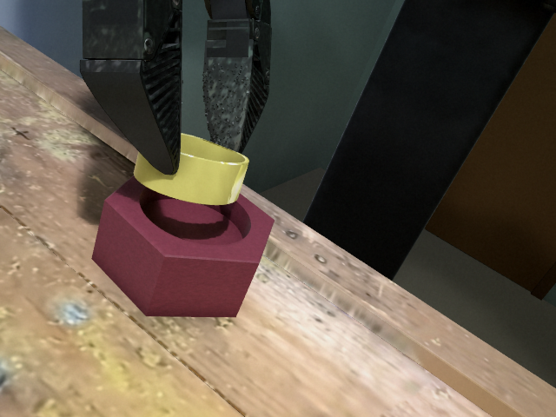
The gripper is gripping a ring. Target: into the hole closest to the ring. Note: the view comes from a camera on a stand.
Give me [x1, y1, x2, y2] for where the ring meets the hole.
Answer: [10, 30, 300, 320]
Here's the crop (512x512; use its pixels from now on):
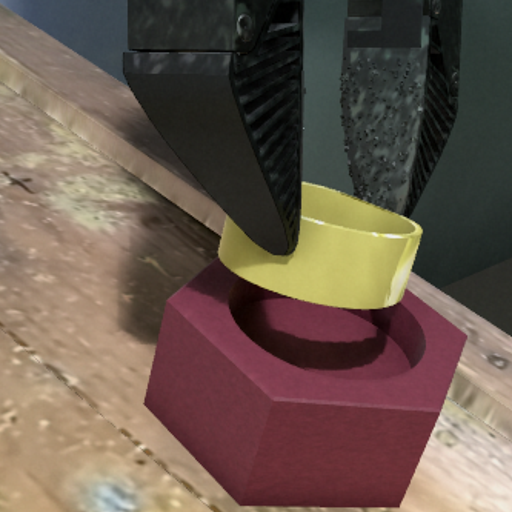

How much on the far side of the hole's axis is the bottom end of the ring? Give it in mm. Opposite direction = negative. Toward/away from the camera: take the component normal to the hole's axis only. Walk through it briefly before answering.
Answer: Leading end at [312, 274], hole at [330, 317]
Gap along the axis ≈ 10.1 mm
Pushed straight in, it lands at [303, 304]
Its miss has a component of 4.5 px away from the camera
Scale that way ≈ 1.8 px/mm
Offset = 4.5 / 1.8 = 2.5 mm
So: 2.5

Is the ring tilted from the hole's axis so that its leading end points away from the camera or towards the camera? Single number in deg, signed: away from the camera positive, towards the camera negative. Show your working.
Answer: If it were straight, the ring would be seen about 62° from end-on
It's seen about 73° from end-on
Its tail end leans 73 - 62 = 11° away from the camera, so its leading end points towards the camera
So: -11

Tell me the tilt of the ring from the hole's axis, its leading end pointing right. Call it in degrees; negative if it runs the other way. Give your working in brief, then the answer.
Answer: Leading end at [312, 274]
20 mm back along its center line: [330, 206]
If it were straight, that would be at [332, 211]
The difference has a component of 3.3 px left
At about 3.8 px/mm, that's 3.3 / 3.8 = 0.9 mm
Its tail end leans asin(0.9 / 20) = 3° that way, so its leading end points right
So: 3
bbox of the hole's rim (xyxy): [228, 264, 425, 379]
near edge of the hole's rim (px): [314, 373]
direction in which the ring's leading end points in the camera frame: [-0.30, 0.91, 0.28]
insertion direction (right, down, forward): [-0.35, 0.82, 0.45]
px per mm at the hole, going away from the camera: 1.8
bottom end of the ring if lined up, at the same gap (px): [340, 288]
